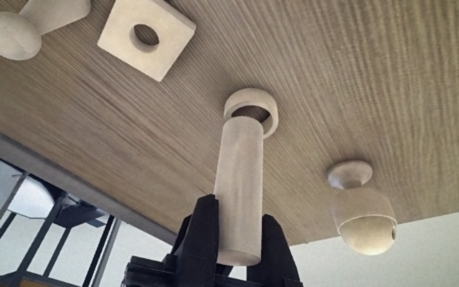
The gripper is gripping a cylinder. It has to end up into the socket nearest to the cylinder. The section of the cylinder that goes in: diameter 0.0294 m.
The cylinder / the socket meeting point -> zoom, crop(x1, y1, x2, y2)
crop(80, 27, 340, 287)
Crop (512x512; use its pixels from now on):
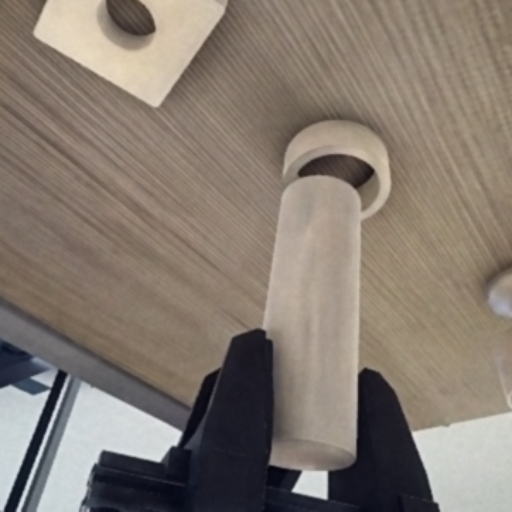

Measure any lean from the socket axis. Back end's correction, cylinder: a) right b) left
a

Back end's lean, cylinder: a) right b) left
b

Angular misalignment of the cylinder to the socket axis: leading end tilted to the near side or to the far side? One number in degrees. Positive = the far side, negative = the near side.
-5

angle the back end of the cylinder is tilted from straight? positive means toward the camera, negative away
-5°
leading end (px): (321, 201)
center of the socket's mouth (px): (336, 188)
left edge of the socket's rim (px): (292, 189)
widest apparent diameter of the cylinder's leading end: 79 px
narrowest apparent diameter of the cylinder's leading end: 52 px
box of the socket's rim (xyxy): [293, 154, 380, 218]
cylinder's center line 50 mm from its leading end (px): (311, 321)
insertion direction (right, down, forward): [0.04, -0.73, 0.68]
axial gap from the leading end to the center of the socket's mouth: 7 mm
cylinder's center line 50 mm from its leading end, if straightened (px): (319, 314)
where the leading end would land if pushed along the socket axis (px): (321, 189)
